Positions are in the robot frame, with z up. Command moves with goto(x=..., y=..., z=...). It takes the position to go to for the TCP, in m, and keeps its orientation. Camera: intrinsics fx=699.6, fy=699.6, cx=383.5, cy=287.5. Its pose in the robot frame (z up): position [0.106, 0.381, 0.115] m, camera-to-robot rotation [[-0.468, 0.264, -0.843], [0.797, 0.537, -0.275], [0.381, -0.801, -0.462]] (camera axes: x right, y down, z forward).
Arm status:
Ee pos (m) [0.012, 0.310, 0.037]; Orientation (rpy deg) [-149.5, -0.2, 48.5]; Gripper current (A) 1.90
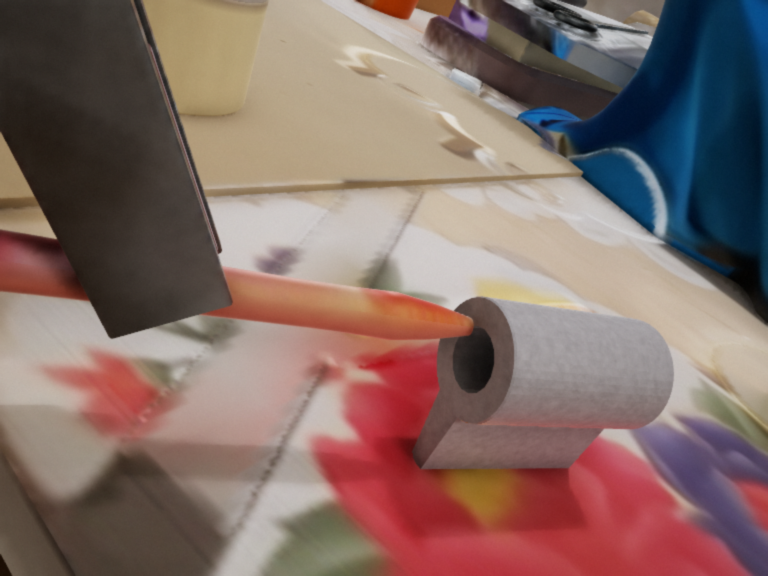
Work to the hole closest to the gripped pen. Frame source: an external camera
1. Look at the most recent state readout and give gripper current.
1.90 A

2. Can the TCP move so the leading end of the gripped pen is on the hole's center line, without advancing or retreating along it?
goto(x=0.015, y=0.314, z=0.032)
